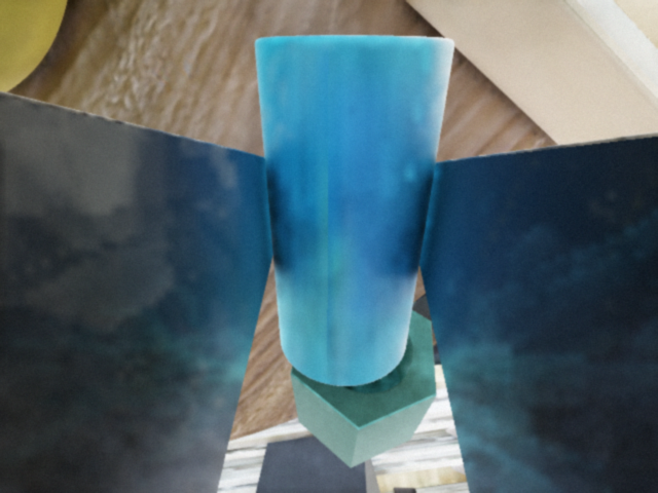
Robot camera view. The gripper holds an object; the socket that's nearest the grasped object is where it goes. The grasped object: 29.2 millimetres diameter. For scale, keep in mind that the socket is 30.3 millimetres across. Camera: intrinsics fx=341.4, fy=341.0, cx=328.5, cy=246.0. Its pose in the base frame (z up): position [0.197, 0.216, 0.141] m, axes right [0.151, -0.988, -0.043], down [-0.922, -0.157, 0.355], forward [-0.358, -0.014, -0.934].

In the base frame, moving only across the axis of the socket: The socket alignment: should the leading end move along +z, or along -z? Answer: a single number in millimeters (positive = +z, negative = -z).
-11.7
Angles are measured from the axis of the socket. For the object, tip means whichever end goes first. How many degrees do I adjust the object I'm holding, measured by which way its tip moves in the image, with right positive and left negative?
-2.4°
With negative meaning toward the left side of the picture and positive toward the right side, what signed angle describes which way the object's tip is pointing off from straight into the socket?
+2.4°
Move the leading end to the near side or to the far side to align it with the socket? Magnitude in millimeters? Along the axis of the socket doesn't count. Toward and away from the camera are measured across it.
13.7 mm to the far side
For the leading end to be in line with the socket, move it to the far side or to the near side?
Far side
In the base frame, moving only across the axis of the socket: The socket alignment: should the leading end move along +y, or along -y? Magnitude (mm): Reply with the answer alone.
7.0 mm -y
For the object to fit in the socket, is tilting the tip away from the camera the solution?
Yes
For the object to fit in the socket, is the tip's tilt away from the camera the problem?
No
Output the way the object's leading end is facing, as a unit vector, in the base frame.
[-0.98, -0.14, -0.15]
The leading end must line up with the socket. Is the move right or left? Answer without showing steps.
Right
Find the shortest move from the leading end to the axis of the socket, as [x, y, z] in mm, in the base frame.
[6.3, -7.0, -11.7]
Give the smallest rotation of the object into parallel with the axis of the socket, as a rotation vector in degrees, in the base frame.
[2, -16, -1]
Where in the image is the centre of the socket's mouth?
(365, 345)
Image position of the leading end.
(342, 335)
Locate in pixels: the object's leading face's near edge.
(333, 387)
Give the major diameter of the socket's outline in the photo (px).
96
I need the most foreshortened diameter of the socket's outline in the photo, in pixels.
86
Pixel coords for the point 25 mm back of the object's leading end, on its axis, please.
(346, 242)
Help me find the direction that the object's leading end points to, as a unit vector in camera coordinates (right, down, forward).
[-0.01, 0.87, 0.49]
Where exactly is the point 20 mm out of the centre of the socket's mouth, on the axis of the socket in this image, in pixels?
(370, 309)
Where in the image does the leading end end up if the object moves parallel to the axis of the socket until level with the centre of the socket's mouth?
(339, 384)
